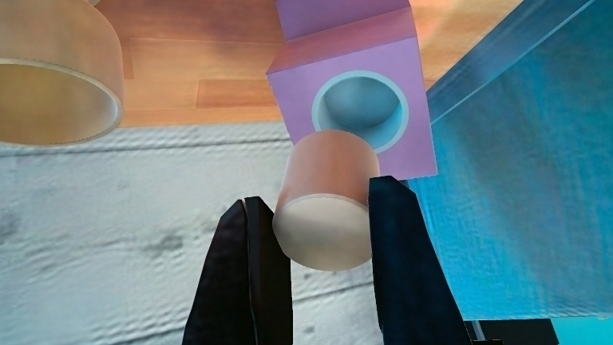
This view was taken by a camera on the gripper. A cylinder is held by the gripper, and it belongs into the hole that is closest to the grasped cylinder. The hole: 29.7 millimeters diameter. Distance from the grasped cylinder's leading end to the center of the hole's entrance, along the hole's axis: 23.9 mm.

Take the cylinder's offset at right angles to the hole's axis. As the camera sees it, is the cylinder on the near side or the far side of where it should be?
the far side
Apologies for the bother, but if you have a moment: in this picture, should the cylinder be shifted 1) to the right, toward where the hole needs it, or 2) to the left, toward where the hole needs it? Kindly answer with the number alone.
1
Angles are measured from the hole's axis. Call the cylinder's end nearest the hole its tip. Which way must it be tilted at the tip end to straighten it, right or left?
right
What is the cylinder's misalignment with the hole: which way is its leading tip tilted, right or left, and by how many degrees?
Left, 3 degrees
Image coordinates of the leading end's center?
(332, 168)
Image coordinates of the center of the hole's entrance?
(359, 116)
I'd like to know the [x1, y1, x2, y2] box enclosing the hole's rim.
[317, 76, 402, 151]
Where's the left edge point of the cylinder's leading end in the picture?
(287, 163)
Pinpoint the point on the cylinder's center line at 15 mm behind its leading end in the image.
(329, 200)
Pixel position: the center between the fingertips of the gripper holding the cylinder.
(326, 207)
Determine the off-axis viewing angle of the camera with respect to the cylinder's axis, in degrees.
37
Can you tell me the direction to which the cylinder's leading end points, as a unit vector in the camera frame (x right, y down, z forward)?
[0.11, -0.61, 0.79]
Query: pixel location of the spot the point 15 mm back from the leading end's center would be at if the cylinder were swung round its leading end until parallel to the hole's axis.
(327, 200)
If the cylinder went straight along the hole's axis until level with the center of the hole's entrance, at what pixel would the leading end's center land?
(339, 129)
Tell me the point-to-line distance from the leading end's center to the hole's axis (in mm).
9
